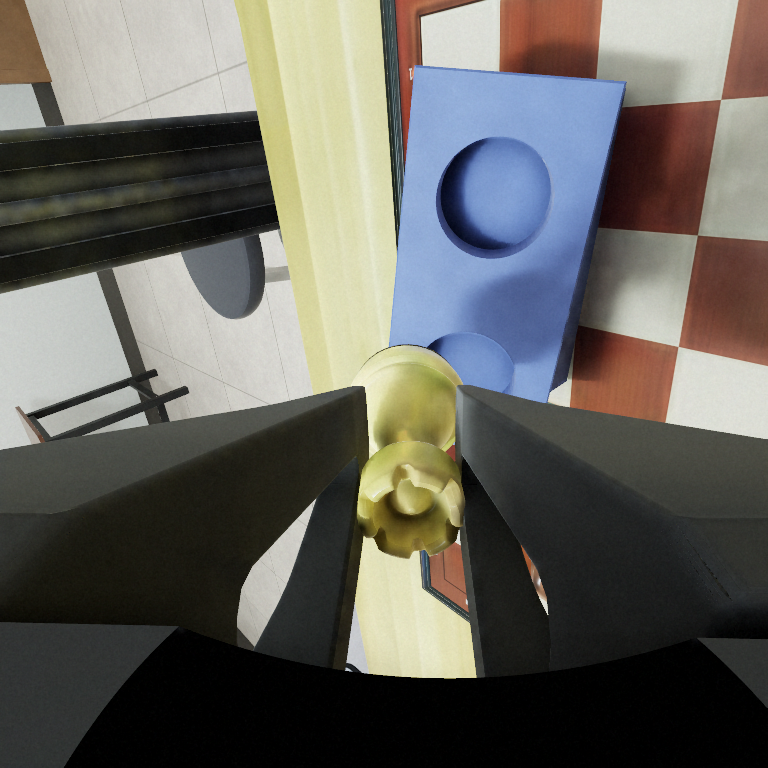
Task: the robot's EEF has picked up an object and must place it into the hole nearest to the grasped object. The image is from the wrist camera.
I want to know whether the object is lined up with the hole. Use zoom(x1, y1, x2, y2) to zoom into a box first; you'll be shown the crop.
zoom(180, 130, 620, 570)
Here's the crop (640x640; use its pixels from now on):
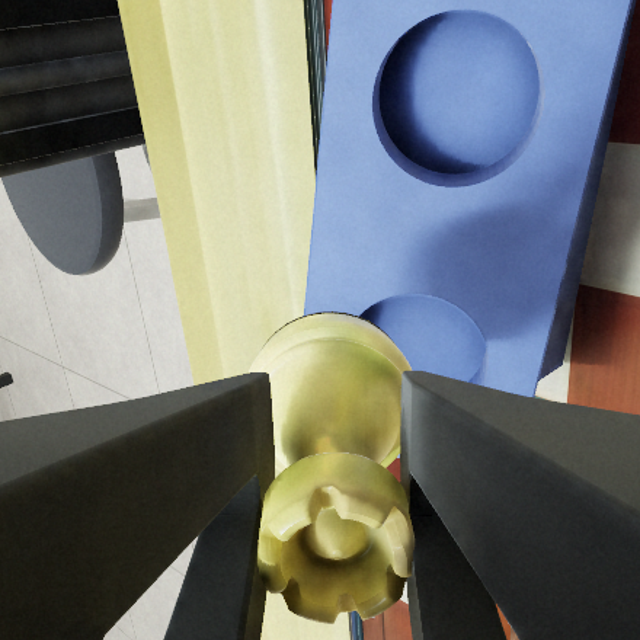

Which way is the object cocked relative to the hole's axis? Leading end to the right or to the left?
Left

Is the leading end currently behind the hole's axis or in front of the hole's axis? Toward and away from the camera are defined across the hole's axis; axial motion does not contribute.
In front

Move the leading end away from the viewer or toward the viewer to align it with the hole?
Away

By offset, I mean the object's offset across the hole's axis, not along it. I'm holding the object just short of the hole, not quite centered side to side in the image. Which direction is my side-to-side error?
Leftward.

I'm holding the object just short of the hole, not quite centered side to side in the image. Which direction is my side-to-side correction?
Rightward.
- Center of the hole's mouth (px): [413, 362]
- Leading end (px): [329, 382]
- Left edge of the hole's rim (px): [342, 345]
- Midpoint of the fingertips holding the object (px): [336, 420]
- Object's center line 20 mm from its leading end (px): [332, 453]
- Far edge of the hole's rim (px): [397, 423]
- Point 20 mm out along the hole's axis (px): [406, 410]
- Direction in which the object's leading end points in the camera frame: [0.02, -0.43, 0.90]
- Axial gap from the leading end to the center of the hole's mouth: 36 mm
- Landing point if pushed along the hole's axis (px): [358, 300]
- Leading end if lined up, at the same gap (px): [399, 458]
